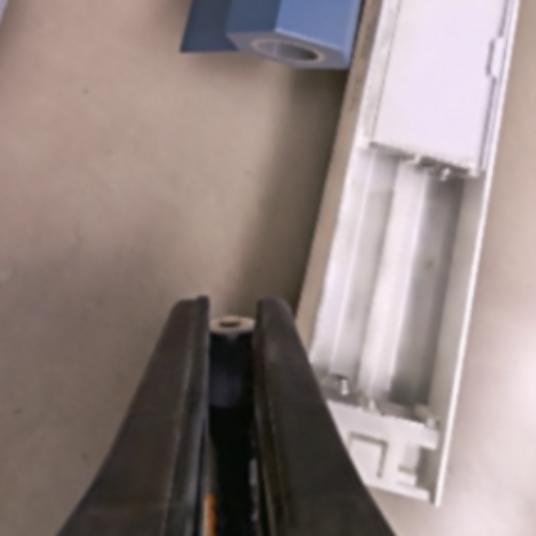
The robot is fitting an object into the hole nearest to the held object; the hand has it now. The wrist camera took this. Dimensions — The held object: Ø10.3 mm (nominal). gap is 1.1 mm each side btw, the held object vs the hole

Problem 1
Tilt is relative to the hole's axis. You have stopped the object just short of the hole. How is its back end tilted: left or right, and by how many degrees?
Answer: Right, 14.8°
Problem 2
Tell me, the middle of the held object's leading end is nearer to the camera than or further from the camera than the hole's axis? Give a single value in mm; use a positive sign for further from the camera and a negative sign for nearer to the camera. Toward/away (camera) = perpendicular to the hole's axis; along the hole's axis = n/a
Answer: -4.9
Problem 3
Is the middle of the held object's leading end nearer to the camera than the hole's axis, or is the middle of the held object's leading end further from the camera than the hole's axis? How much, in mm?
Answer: Nearer, 4.9 mm
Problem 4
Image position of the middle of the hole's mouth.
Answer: [287, 51]
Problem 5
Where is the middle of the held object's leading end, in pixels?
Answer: [230, 318]
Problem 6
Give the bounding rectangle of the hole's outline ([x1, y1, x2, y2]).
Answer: [257, 41, 318, 60]
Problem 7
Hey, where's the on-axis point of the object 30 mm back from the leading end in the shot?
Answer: [237, 516]
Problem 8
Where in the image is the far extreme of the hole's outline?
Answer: [286, 58]
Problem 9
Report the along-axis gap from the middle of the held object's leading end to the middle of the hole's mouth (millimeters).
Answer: 49.6 mm
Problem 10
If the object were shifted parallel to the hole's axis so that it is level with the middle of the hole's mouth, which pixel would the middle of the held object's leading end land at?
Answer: [287, 45]
